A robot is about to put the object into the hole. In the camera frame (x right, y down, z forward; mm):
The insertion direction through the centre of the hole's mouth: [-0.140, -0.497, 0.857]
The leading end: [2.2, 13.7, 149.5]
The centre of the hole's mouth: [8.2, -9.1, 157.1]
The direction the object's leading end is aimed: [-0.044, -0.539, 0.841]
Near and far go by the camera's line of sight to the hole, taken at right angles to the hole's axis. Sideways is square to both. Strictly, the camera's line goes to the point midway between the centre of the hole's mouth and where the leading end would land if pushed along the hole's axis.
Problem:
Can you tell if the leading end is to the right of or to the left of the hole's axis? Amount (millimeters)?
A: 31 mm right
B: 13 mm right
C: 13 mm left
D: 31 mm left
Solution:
C

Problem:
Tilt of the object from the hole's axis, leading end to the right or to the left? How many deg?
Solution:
right, 6 deg

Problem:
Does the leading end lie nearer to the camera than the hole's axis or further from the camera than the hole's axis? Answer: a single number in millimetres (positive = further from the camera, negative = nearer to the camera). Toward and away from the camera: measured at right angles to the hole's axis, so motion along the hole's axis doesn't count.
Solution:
+13

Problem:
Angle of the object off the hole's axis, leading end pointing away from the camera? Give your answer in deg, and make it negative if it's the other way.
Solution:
-1
